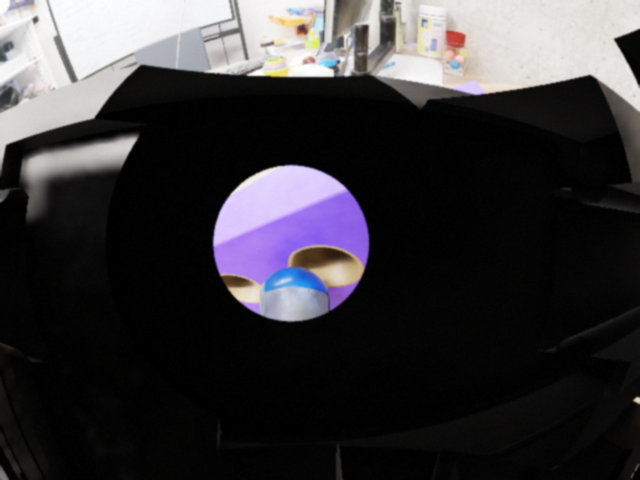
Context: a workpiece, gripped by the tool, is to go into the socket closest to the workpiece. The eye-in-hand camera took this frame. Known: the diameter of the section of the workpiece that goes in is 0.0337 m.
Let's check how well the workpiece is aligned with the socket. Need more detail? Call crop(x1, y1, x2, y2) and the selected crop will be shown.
crop(210, 150, 460, 400)
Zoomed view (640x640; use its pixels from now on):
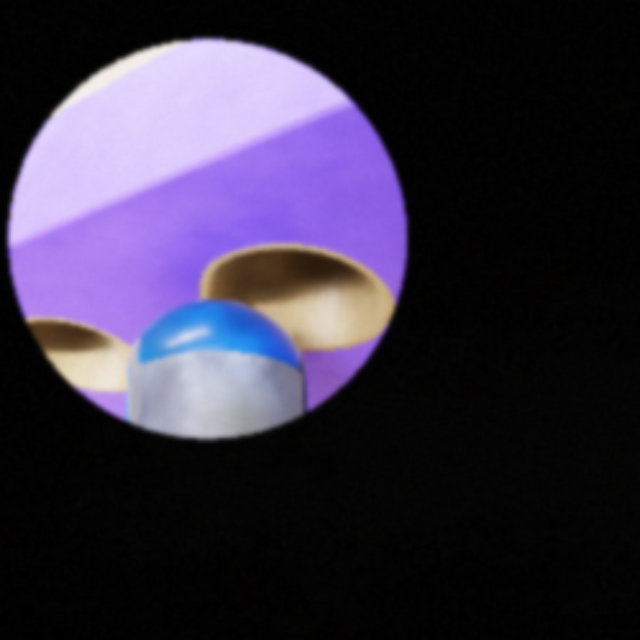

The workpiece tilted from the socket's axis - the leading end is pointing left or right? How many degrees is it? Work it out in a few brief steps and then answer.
Leading end at (214, 314)
10 mm back along its center line: (215, 360)
If it were straight, that would be at (205, 358)
The difference has a component of 9.7 px right
At about 5.26 px/mm, that's 9.7 / 5.26 = 1.8 mm
Its back end leans asin(1.8 / 10) = 10° that way, so its leading end points left
=> 10° left

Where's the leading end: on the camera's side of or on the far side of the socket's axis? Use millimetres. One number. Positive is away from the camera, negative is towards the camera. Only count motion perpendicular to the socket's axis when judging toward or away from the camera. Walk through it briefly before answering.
Leading end at (214, 314), socket at (295, 303)
Gap along the axis ≈ 3.0 mm
Pushed straight in, it lands at (217, 301)
Its miss has a component of 11.8 px away from the camera
Scale that way ≈ 2.67 px/mm
Offset = 11.8 / 2.67 = 4.4 mm
=> 4.4

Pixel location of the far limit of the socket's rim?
(284, 345)

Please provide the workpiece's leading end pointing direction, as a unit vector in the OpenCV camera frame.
[-0.05, -0.82, 0.57]
